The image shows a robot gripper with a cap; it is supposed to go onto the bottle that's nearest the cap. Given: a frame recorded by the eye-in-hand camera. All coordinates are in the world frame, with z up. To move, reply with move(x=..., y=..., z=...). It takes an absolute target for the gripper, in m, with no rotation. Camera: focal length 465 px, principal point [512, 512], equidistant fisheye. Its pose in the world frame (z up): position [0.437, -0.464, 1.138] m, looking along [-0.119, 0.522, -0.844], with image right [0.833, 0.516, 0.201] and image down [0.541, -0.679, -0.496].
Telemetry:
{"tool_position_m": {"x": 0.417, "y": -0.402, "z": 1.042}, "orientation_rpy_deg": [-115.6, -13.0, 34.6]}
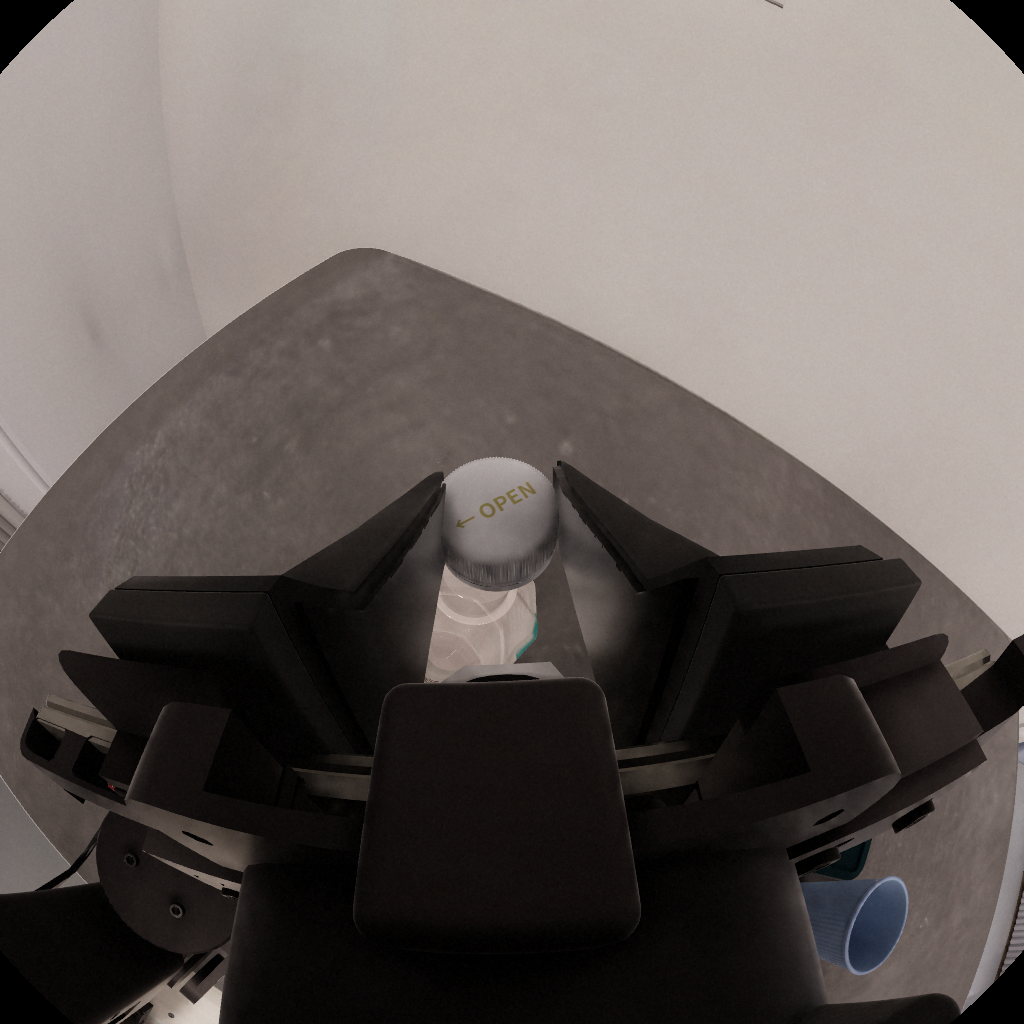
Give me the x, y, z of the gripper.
{"x": 0.417, "y": -0.402, "z": 1.042}
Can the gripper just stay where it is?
move(x=0.417, y=-0.402, z=1.042)
